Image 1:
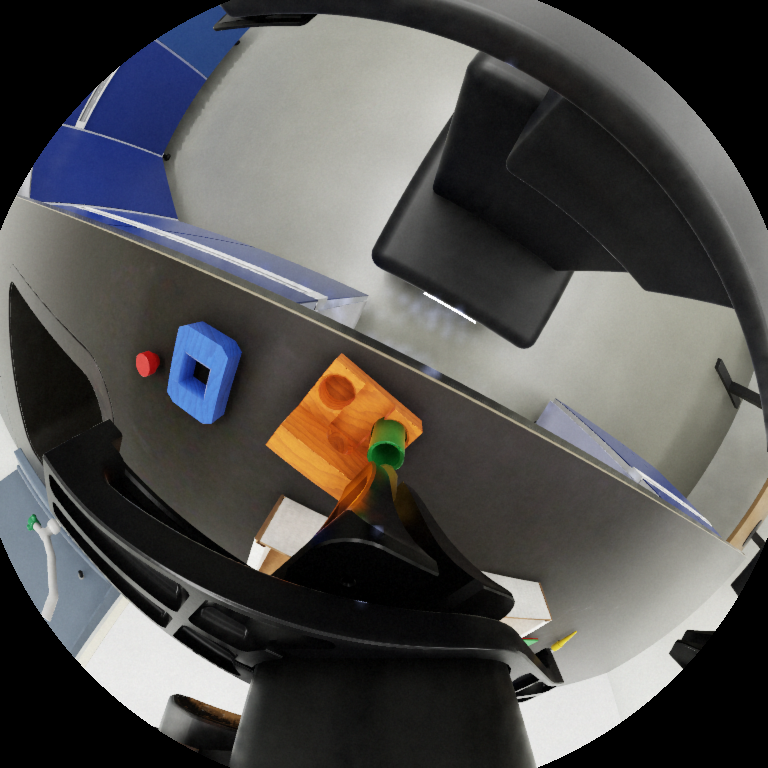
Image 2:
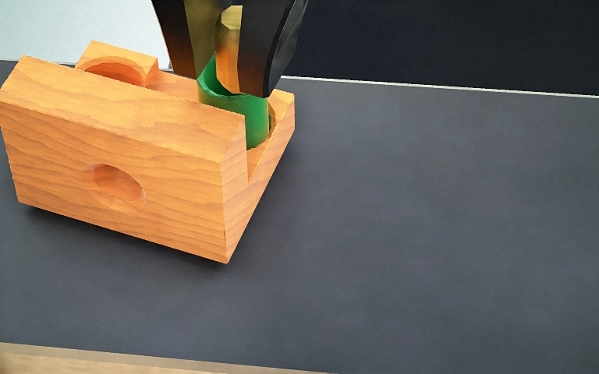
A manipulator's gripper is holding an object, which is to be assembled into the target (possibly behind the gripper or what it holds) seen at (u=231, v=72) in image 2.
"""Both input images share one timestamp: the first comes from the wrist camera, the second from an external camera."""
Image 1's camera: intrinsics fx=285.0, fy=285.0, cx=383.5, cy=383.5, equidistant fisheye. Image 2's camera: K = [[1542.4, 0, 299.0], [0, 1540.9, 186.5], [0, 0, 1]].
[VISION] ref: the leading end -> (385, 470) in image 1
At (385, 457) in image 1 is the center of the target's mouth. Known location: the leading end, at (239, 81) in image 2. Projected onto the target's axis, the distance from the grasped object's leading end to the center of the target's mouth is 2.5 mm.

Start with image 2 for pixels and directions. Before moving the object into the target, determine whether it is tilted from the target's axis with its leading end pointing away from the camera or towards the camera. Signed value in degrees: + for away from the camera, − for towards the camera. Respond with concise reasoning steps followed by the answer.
Leading end at (239, 81)
20 mm back along its center line: (237, 26)
If it were straight, that would be at (236, 24)
The difference has a component of 2.0 px towards the camera
At about 2.96 px/mm, that's 2.0 / 2.96 = 0.7 mm
Its rear end leans asin(0.7 / 20) = 2° that way, so its leading end points away from the camera
Answer: 2
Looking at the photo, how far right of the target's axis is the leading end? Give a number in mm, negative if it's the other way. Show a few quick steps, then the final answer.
Leading end at (239, 81), target at (231, 72)
Gap along the axis ≈ 2.5 mm
Pushed straight in, it lands at (240, 88)
Its miss has a component of 8.0 px right
Scale that way ≈ 3.99 px/mm
Offset = 8.0 / 3.99 = 2.0 mm
Answer: 2.0
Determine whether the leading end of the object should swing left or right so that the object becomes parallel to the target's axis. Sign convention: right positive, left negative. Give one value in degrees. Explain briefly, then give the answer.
Leading end at (239, 81)
20 mm back along its center line: (237, 26)
If it were straight, that would be at (236, 24)
The difference has a component of 1.1 px right
At about 4.2 px/mm, that's 1.1 / 4.2 = 0.3 mm
Its rear end leans asin(0.3 / 20) = 1° that way, so its leading end points left
Answer: 1
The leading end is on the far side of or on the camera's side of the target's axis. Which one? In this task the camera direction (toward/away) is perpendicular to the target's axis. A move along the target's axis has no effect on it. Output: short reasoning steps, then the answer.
Image 2: leading end at (239, 81), target at (231, 72)
Image 1: leading end at (385, 470), target at (385, 457)
Let g be the gap along the axis, d the offset away from image 2's camera, and s the offset to the right in image 2
s ≈ 2.0 mm
In image 2 it looks -2.4 mm out along the axis: 0.69 g + 0.72 d = -2.4
In image 1 it looks 6.4 mm out along the axis: 0.55 g - 0.82 d + 0.14 s = 6.4
Solving: g = 2.5 mm, d = -5.8 mm
Answer: Camera's side
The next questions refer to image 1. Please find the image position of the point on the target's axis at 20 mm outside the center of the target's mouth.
(381, 482)
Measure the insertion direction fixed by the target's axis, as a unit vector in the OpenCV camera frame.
[0.09, -0.31, 0.95]
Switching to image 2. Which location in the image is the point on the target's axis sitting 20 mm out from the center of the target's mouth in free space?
(227, 15)
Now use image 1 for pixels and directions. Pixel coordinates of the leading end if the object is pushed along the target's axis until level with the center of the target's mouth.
(386, 467)
